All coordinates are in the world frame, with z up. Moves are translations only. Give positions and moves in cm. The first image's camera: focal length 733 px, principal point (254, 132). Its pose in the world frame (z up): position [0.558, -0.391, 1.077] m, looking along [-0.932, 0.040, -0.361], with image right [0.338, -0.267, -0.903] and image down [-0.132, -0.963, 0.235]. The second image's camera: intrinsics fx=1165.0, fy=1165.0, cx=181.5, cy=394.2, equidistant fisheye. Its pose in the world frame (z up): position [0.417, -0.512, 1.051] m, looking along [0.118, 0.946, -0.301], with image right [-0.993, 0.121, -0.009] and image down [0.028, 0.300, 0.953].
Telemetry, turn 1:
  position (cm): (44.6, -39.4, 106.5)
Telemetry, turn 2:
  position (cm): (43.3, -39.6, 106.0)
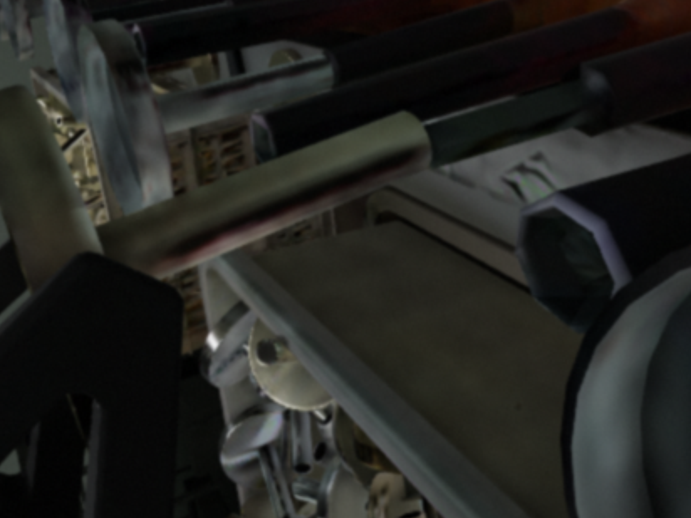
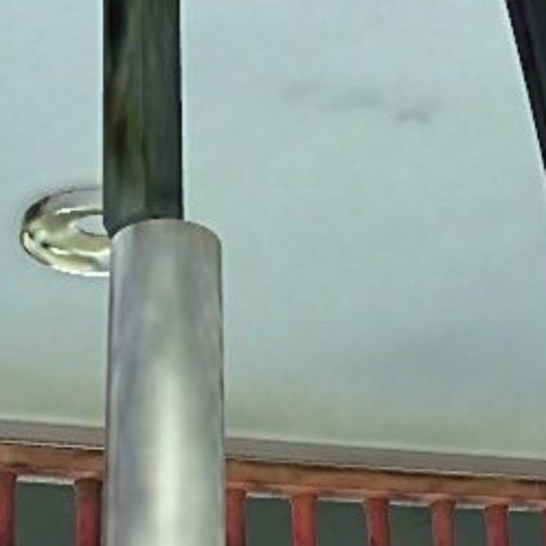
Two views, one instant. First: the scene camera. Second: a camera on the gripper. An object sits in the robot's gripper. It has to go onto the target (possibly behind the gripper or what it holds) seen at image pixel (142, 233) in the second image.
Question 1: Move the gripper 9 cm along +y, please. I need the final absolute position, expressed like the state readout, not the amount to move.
(43.3, -30.6, 106.0)
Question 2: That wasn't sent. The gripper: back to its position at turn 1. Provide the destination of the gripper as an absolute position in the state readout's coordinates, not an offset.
(44.6, -39.4, 106.5)
